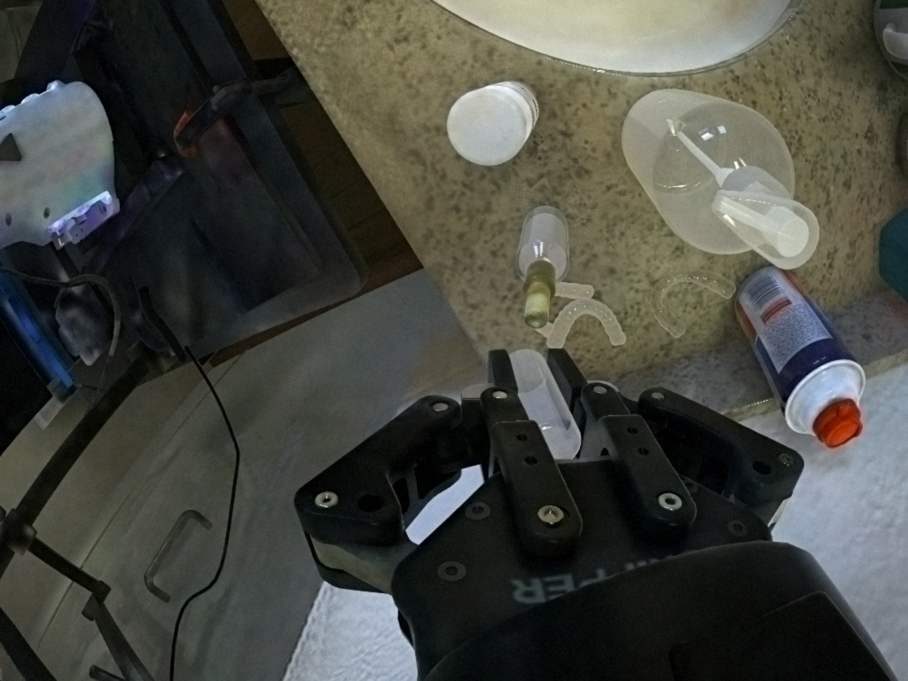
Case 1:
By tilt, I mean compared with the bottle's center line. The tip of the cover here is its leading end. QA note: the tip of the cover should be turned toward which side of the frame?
Right
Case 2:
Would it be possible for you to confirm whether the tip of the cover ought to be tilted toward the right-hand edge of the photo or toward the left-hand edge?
It ought to be tilted toward the right-hand edge.
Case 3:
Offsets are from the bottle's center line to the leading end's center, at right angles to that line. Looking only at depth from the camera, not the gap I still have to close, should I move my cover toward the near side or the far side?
Toward the near side.
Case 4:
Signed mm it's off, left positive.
2 mm
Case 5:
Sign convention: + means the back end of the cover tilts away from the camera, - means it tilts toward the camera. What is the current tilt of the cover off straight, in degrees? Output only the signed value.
-17
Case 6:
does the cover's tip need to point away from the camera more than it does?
no
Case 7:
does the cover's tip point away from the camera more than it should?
yes
